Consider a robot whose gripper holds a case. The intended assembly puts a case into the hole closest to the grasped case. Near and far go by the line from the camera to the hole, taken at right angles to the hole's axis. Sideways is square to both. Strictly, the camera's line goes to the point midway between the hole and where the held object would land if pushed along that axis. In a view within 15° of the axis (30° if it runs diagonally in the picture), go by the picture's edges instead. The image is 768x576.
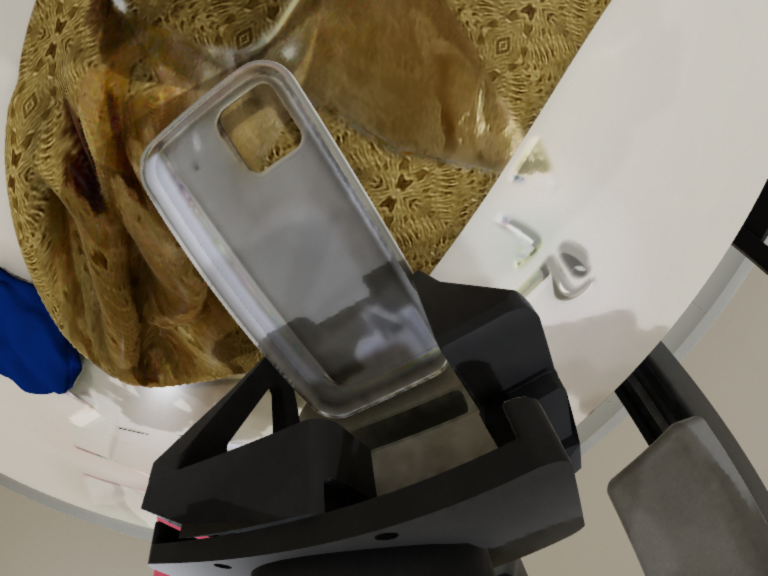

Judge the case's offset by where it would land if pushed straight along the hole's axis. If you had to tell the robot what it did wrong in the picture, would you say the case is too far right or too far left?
I'd say it's too far right.
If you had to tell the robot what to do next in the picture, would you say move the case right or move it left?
I'd say move it left.
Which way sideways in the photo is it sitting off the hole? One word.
right
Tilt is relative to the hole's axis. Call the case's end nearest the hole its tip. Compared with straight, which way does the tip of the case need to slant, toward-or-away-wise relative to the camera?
Away from the camera
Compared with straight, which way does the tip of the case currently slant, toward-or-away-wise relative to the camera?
Toward the camera
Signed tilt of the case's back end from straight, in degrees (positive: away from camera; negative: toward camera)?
+14°
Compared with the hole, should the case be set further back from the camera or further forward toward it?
Further forward
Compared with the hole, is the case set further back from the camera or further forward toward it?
Further back
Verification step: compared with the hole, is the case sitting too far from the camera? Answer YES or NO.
YES
